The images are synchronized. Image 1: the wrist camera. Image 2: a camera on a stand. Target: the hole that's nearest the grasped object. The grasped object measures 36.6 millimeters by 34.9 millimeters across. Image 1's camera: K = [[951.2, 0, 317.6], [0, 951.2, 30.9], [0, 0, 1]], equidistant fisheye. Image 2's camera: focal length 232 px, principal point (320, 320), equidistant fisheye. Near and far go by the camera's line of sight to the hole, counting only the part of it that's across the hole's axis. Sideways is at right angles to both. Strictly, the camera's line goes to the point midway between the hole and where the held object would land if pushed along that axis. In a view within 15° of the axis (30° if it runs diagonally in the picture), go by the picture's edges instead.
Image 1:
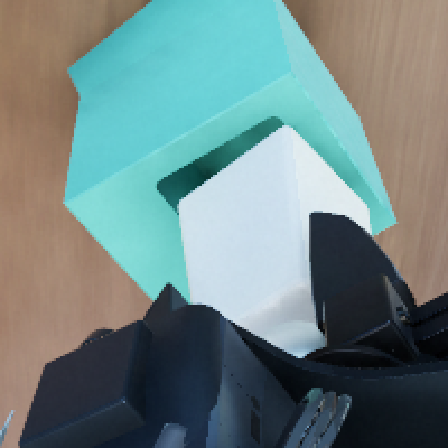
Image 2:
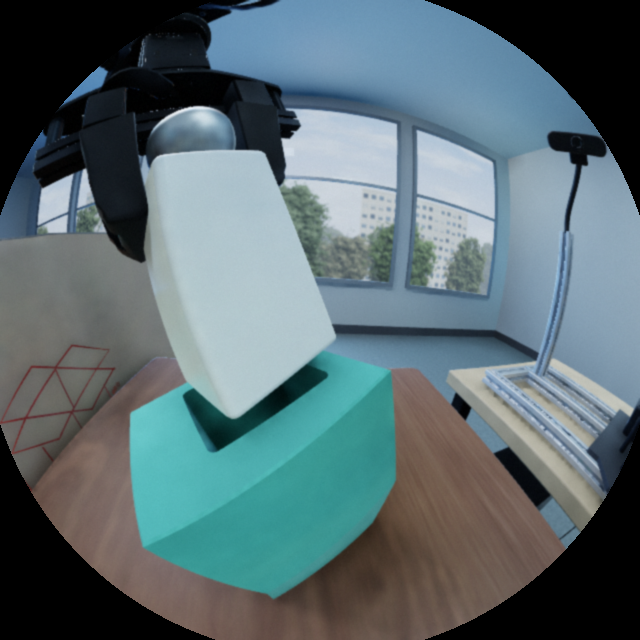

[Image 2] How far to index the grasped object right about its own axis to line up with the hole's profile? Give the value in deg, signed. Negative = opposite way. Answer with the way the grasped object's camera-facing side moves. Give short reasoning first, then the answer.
Across its leading end, its midline runs from (203, 398) to (298, 334)
Matched to the hole, that would run from (201, 395) to (302, 335)
So it's rolled about 8° right
=> -8

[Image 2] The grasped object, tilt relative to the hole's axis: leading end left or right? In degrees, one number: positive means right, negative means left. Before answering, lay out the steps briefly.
Leading end at (255, 363)
50 mm back along its center line: (197, 193)
If it were straight, that would be at (203, 189)
The difference has a component of 6.6 px left
At about 3.8 px/mm, that's 6.6 / 3.8 = 1.7 mm
Its back end leans asin(1.7 / 50) = 2° that way, so its leading end points right
=> 2

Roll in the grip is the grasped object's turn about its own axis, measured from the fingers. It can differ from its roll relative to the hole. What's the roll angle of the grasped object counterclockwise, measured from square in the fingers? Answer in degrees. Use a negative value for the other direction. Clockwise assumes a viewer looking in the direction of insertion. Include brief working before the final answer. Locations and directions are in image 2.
Across its leading end, its midline runs from (203, 398) to (298, 334)
Square in the fingers, that would run from (200, 395) to (303, 335)
So it's rolled about 9° counterclockwise
=> 9

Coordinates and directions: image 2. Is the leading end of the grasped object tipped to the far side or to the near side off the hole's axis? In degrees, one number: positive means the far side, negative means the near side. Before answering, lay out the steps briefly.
If it were straight, the grasped object would be seen about 65° from end-on
It's seen about 66° from end-on
Its back end leans 66 - 65 = 1° to the far side, so its leading end points to the near side
=> -1
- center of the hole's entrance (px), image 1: (250, 197)
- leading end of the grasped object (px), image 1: (273, 205)
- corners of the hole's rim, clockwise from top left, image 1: (152, 184), (276, 113), (345, 208), (227, 272)
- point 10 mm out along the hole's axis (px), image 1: (253, 219)
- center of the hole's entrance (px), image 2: (245, 387)
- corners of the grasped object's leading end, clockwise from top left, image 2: (186, 382), (267, 331), (340, 338), (234, 424)
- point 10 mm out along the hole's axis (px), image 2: (233, 359)
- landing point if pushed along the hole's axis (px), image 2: (262, 381)
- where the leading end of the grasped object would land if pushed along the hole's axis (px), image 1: (271, 191)
